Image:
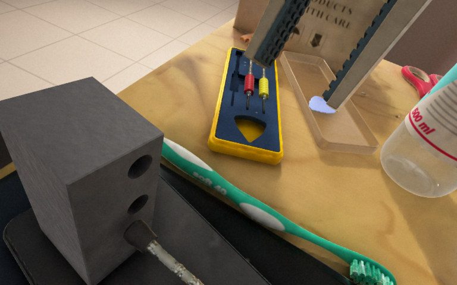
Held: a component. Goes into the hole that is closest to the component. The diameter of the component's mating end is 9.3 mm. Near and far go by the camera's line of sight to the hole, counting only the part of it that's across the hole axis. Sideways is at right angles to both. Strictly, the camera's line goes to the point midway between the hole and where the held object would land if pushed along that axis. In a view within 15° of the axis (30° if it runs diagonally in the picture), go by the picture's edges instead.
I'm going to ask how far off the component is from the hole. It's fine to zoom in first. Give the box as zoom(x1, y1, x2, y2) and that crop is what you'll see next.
zoom(50, 125, 210, 285)
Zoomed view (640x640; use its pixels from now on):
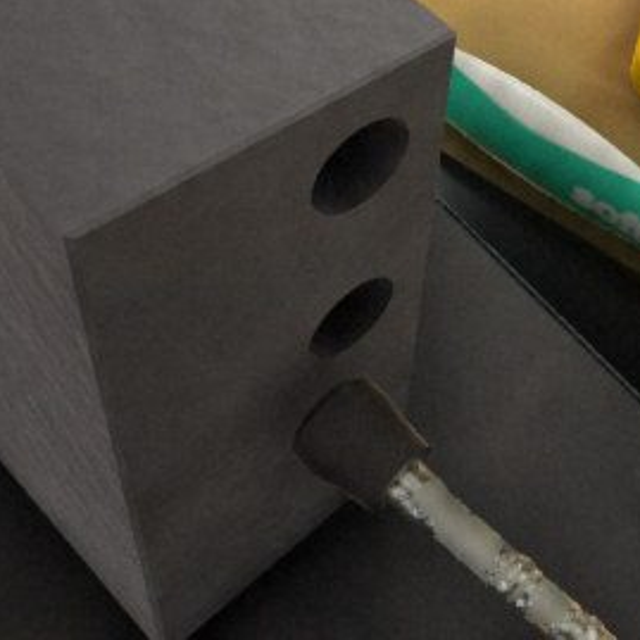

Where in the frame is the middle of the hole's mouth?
(352, 318)

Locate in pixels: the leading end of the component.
(324, 411)

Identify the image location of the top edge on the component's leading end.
(360, 372)

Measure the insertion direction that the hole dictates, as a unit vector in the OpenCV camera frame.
[-0.77, -0.56, 0.31]

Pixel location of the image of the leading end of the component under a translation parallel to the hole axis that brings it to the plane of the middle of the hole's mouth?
(293, 379)

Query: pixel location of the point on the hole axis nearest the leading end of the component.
(383, 348)

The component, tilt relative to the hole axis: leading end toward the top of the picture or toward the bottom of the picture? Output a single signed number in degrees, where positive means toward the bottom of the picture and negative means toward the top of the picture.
3

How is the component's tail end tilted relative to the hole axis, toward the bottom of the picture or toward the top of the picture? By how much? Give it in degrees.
3° up

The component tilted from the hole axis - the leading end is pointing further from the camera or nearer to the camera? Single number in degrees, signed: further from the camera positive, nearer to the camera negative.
-6
